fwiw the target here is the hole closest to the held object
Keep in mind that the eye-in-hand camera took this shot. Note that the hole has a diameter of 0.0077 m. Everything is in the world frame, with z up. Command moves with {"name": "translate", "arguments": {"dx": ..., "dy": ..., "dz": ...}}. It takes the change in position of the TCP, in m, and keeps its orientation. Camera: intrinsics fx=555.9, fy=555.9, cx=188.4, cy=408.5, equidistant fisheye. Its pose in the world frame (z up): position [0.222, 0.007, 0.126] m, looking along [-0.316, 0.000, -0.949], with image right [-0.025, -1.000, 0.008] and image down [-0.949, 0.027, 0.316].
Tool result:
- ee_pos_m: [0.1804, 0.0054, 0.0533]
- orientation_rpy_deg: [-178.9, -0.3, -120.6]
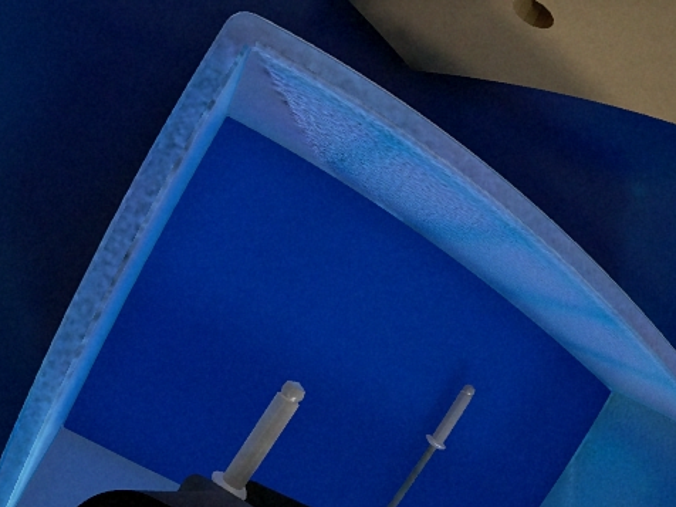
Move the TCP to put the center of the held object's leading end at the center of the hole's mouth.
{"name": "translate", "arguments": {"dx": 0.0607, "dy": -0.0436, "dz": -0.0092}}

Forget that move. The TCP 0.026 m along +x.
{"name": "translate", "arguments": {"dx": 0.0260, "dy": 0.0000, "dz": 0.0000}}
